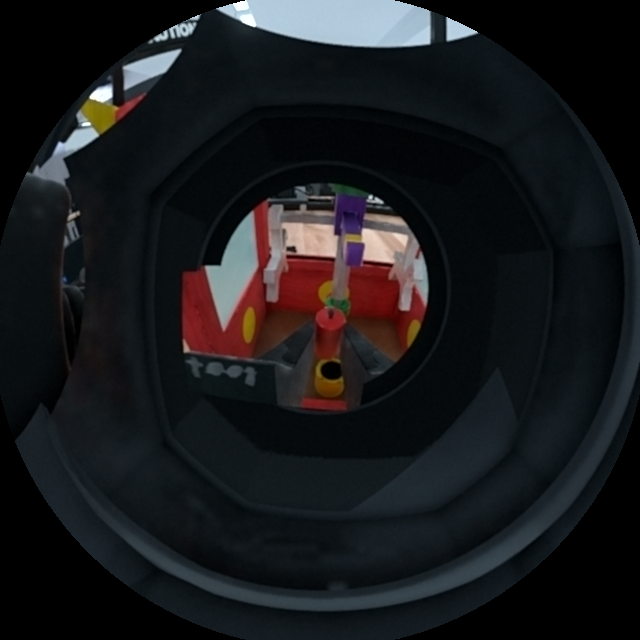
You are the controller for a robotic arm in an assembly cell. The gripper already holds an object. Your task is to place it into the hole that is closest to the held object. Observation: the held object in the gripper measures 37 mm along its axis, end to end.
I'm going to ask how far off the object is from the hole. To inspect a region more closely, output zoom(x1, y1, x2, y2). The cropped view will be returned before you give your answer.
zoom(250, 250, 380, 380)
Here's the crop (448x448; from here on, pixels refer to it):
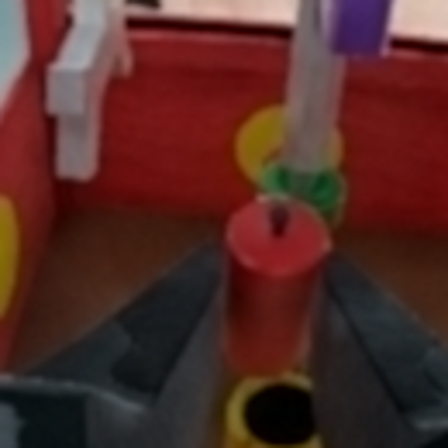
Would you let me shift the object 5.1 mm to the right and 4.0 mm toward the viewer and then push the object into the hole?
No. Swing the object's rear end 10° away from the viewer, pivoting on its bottom. Then make that move, and guide it straight in.
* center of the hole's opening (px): (282,413)
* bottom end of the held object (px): (262,346)
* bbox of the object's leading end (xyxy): [222, 312, 302, 381]
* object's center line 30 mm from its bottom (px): (276,240)
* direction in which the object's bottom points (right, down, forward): [-0.04, 0.61, 0.79]
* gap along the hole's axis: 13.8 mm
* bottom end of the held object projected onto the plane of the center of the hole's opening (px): (257,393)
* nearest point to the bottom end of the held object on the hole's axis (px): (289,367)
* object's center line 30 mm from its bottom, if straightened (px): (277,214)
